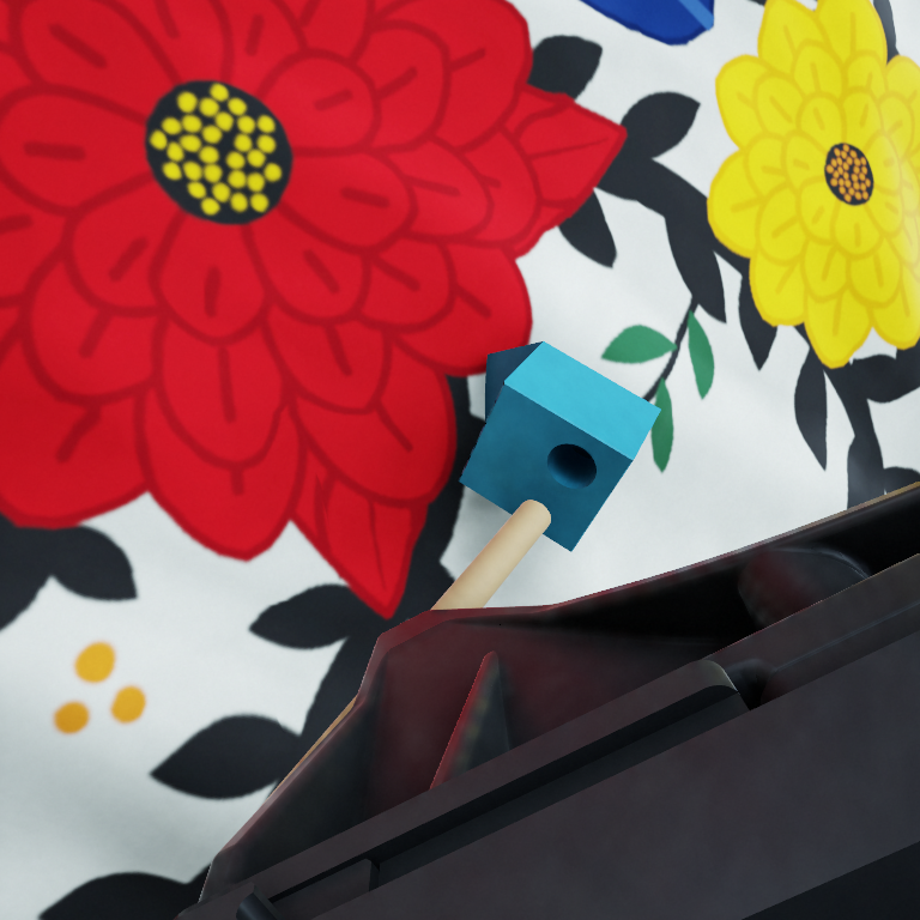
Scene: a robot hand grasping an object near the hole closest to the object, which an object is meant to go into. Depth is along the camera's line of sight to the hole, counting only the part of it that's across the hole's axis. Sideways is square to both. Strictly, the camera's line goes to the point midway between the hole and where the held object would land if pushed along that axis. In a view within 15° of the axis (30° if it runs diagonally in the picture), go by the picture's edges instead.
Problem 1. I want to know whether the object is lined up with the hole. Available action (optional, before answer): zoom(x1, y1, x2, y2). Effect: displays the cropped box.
zoom(460, 390, 660, 590)
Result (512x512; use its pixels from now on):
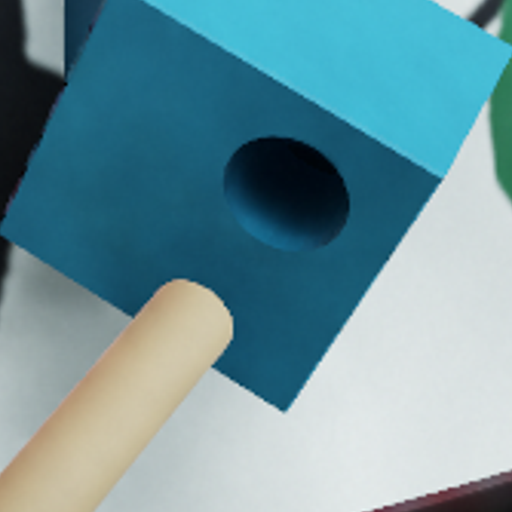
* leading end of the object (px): (197, 311)
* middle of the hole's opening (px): (285, 194)
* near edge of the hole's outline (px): (316, 148)
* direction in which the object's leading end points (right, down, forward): [0.56, -0.56, 0.61]
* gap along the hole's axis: 15 mm
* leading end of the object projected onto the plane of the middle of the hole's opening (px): (255, 225)
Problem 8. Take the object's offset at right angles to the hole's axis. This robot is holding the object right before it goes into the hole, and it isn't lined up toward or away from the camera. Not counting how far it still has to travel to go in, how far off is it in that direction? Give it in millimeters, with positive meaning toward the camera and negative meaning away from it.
-5 mm
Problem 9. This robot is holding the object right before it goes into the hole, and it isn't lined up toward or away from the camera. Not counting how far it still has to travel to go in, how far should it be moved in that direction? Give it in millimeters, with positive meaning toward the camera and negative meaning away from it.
+5 mm
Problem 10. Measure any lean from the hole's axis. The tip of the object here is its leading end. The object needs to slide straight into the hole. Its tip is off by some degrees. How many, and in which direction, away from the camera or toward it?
11 degrees, toward the camera.
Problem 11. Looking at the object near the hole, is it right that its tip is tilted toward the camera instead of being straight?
Yes
